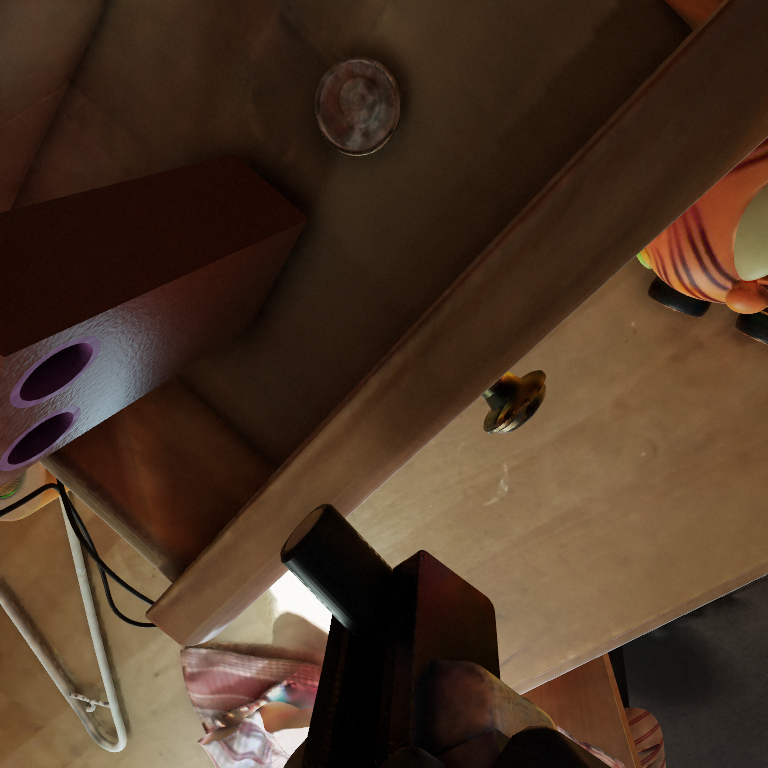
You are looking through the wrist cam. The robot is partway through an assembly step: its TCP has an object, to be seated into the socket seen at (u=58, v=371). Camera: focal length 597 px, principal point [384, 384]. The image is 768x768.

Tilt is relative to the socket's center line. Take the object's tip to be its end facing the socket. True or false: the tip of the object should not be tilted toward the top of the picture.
True
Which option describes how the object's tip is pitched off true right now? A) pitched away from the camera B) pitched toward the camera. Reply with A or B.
B
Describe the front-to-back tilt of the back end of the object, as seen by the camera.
Leaning away from the camera
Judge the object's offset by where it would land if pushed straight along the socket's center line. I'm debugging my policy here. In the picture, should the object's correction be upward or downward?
Downward
